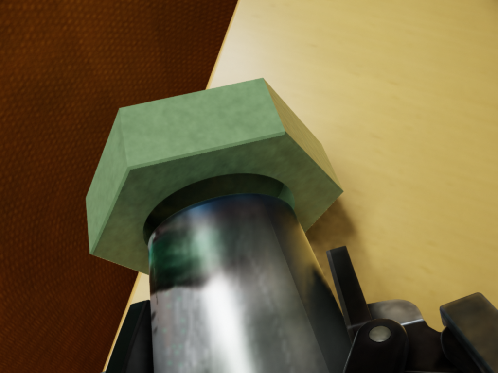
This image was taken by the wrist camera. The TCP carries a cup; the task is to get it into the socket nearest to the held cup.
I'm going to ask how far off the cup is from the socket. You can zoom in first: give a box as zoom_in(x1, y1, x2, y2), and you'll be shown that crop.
zoom_in(40, 83, 330, 373)
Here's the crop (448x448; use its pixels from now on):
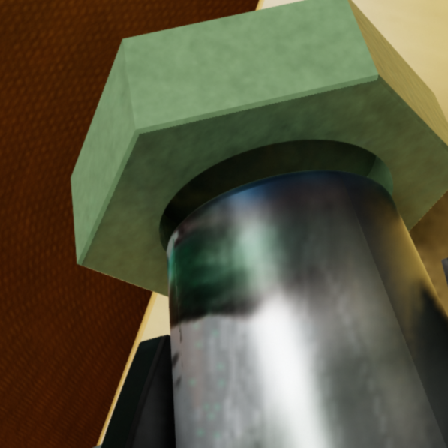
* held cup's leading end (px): (280, 226)
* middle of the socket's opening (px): (279, 216)
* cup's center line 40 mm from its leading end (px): (323, 396)
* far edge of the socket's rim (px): (293, 269)
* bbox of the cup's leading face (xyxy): [166, 165, 388, 275]
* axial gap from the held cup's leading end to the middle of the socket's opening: 2.9 mm
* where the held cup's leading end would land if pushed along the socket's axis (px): (277, 215)
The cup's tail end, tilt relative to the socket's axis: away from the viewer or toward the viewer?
away
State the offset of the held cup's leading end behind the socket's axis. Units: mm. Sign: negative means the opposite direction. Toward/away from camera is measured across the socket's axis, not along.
-0.3
